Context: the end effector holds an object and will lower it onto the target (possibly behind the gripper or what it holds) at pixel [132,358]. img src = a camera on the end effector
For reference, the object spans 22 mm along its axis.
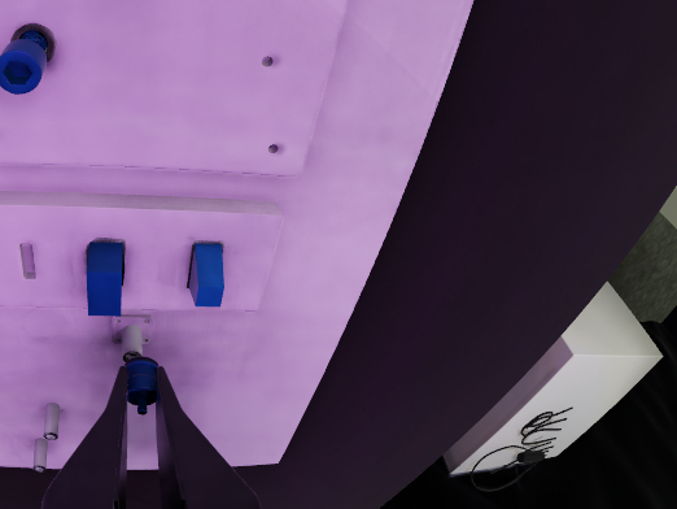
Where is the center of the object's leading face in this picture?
(141, 366)
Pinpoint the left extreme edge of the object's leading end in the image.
(123, 366)
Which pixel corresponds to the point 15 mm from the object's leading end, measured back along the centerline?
(142, 397)
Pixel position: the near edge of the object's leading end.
(141, 355)
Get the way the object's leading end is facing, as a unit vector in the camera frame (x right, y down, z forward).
[-0.13, -0.66, 0.74]
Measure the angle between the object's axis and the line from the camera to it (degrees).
53°
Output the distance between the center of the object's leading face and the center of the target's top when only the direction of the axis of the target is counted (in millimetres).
8.4 mm
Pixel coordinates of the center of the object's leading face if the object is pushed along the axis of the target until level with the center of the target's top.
(140, 350)
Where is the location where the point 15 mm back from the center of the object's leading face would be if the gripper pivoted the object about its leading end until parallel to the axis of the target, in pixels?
(142, 397)
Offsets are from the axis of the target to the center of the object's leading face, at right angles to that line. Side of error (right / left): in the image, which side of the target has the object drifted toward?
Right
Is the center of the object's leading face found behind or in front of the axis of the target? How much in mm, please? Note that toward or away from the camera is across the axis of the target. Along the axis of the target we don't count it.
in front, 5.1 mm
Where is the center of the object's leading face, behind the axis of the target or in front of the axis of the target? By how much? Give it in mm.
in front, 5.1 mm
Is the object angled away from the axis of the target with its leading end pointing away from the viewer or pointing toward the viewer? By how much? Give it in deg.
0°
